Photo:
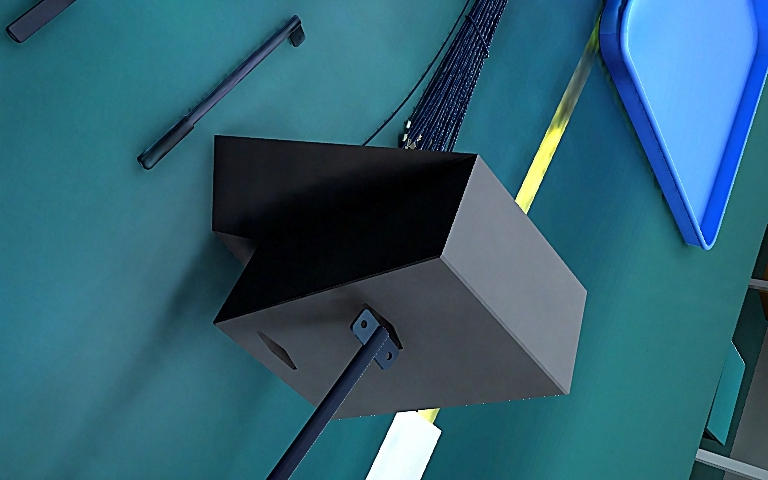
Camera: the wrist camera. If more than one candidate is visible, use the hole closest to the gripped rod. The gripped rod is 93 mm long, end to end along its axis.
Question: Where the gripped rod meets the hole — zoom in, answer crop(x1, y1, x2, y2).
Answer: crop(190, 190, 480, 480)
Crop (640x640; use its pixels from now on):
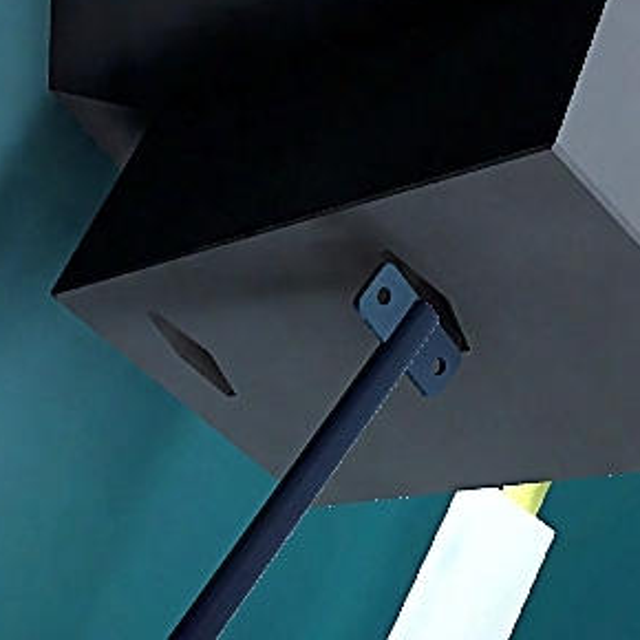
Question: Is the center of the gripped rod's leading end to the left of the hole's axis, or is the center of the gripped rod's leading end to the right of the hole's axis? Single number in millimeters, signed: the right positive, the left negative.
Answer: 0.2
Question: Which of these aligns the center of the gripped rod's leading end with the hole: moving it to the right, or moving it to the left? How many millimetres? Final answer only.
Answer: 0.2 mm left
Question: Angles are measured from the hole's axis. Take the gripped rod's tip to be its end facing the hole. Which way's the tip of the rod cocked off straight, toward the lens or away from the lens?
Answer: Toward
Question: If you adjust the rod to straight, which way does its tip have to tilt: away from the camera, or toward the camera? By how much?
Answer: Away from the camera, 7 degrees
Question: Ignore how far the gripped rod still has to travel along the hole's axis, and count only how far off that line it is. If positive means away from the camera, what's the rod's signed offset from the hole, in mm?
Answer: -7.2 mm
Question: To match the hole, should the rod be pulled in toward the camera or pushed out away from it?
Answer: Pushed out
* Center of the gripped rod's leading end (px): (426, 308)
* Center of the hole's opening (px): (427, 302)
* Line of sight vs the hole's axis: 58 degrees
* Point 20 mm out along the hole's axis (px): (375, 433)
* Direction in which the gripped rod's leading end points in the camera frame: [0.53, -0.69, 0.50]
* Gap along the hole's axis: 5.4 mm
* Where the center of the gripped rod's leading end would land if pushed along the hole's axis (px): (440, 274)
